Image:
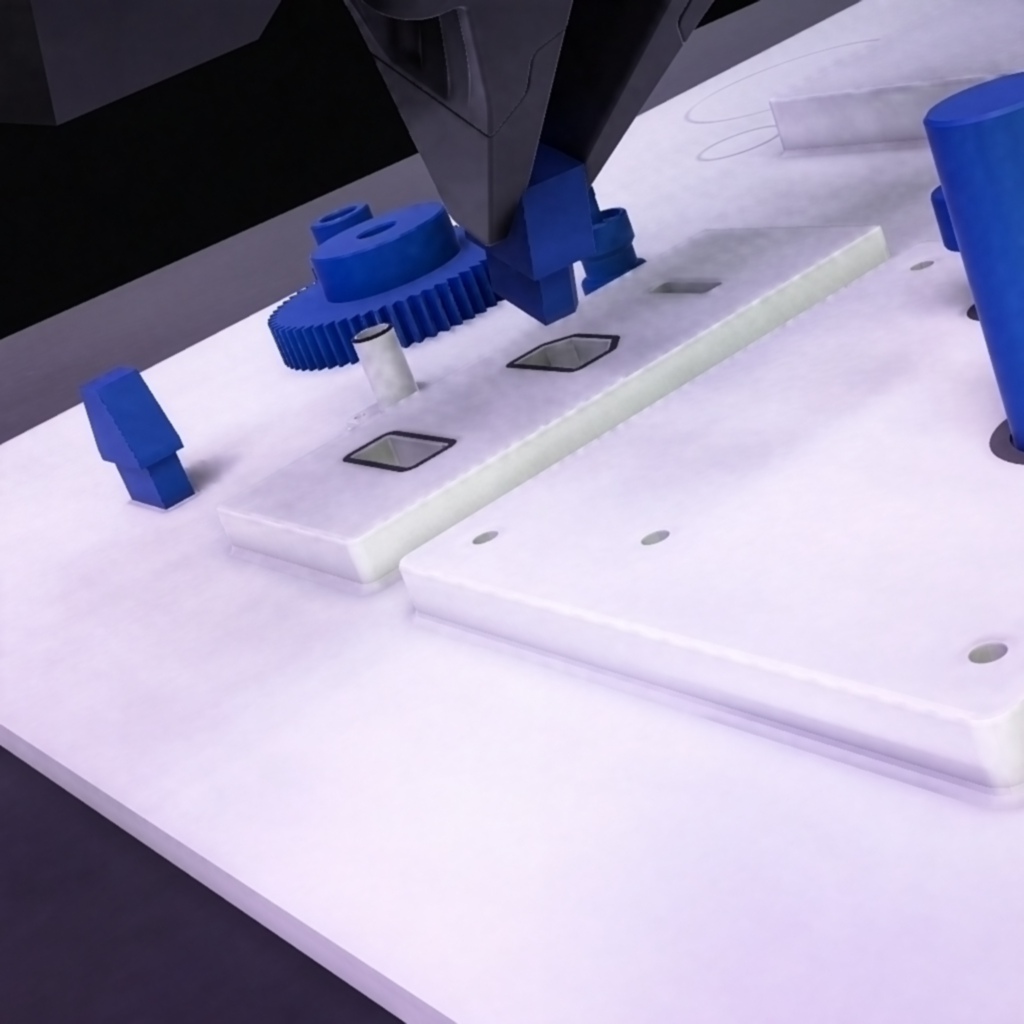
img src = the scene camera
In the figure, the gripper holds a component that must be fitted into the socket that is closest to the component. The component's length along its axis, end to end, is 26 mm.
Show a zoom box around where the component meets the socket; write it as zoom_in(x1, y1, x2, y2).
zoom_in(350, 170, 650, 470)
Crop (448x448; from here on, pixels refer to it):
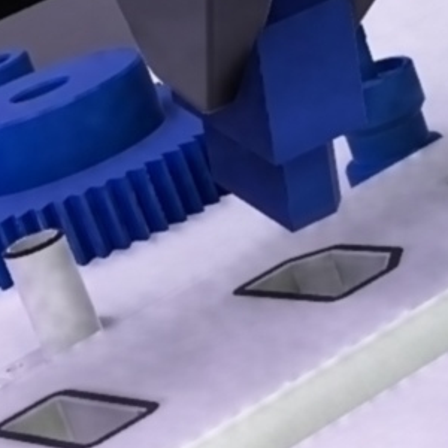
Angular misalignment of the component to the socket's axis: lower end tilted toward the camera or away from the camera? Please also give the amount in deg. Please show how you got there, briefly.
If it were straight, the component would be seen about 76° from end-on
It's seen about 60° from end-on
Its tail end leans 76 - 60 = 16° toward the camera, so its lower end points away from the camera
Answer: 16° away
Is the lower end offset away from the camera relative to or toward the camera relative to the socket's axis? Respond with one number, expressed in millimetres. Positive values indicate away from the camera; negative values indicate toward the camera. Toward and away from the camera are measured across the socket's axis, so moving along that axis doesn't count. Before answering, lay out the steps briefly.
Lower end at [280, 192], socket at [325, 271]
Gap along the axis ≈ 12.0 mm
Pushed straight in, it lands at [316, 289]
Its miss has a component of 13.1 px toward the camera
Scale that way ≈ 2.41 px/mm
Offset = 13.1 / 2.41 = 5.4 mm
Answer: -5.4
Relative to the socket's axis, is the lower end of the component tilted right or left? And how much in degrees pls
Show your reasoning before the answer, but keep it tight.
Lower end at [280, 192]
10 mm back along its center line: [268, 114]
If it were straight, that would be at [250, 110]
The difference has a component of 15.7 px right
At about 9.03 px/mm, that's 15.7 / 9.03 = 1.7 mm
Its tail end leans asin(1.7 / 10) = 10° that way, so its lower end points left
Answer: 10° left
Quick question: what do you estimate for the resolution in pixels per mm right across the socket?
8.6
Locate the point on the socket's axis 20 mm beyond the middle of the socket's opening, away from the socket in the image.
[266, 112]
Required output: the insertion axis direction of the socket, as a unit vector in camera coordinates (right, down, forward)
[0.35, 0.87, 0.34]
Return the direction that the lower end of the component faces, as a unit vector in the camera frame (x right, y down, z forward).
[0.14, 0.80, 0.59]
